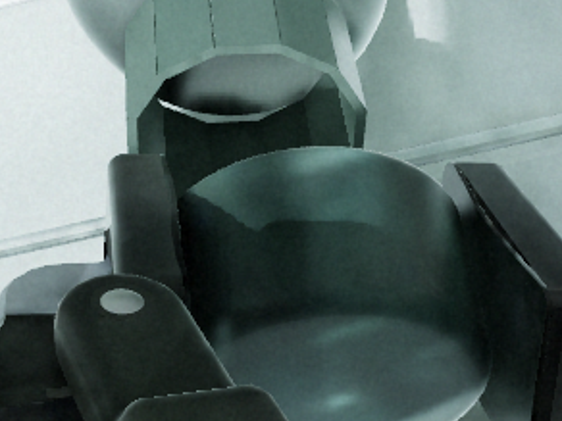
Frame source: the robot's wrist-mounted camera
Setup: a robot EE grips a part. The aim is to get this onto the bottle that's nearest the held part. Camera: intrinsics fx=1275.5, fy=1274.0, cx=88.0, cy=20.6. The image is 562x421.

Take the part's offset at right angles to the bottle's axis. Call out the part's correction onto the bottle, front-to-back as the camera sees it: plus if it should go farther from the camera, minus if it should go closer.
-2.9 mm

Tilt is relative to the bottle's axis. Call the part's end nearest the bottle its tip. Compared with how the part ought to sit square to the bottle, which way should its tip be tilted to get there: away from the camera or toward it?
Away from the camera

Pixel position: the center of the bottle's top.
x=245, y=137

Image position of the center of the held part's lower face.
x=305, y=230

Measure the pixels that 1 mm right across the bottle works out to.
7.4

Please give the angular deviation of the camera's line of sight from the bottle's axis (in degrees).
43°

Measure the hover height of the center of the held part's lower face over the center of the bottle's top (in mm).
15.6 mm

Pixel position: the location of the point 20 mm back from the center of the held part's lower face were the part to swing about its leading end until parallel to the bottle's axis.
x=328, y=359

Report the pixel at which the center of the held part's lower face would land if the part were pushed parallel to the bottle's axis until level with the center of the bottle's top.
x=290, y=146
